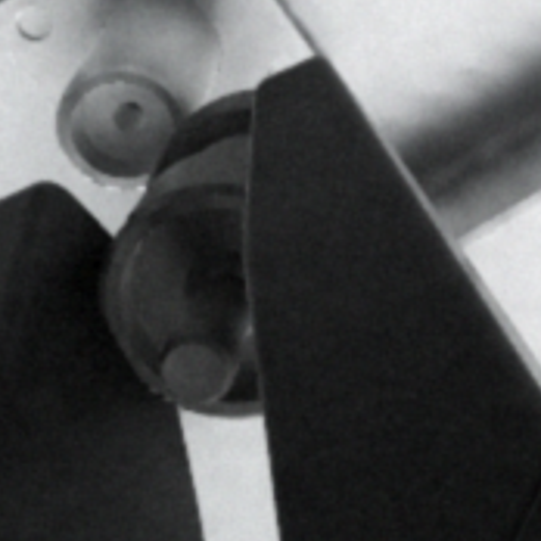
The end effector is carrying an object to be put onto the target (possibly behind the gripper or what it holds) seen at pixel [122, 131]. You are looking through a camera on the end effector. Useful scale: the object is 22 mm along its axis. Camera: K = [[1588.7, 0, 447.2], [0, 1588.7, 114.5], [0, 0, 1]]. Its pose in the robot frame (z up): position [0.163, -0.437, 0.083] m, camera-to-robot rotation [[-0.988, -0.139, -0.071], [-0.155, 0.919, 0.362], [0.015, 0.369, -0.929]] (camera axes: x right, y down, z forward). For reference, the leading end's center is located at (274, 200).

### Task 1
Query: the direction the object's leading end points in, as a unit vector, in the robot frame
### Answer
[-0.09, 0.04, -1.00]
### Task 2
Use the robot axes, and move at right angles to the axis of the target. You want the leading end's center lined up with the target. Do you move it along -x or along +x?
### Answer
+x
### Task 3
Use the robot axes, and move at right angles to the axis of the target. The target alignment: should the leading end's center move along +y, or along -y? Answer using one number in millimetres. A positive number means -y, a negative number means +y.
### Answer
3
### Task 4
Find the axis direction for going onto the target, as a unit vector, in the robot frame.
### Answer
[0.00, 0.00, -1.00]
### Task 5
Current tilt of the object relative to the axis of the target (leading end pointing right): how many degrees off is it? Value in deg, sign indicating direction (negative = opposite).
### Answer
5.5
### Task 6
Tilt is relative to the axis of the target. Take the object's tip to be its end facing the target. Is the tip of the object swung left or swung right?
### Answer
It's swung right.
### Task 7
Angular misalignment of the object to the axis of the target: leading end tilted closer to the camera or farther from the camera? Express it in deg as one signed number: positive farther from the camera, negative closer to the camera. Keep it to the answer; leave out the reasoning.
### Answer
1.5
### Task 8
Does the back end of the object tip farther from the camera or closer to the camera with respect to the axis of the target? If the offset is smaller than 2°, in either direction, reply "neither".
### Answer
neither
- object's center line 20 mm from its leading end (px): (204, 350)
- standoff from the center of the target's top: 1 mm
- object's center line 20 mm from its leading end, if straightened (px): (239, 371)
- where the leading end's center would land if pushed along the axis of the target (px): (276, 190)
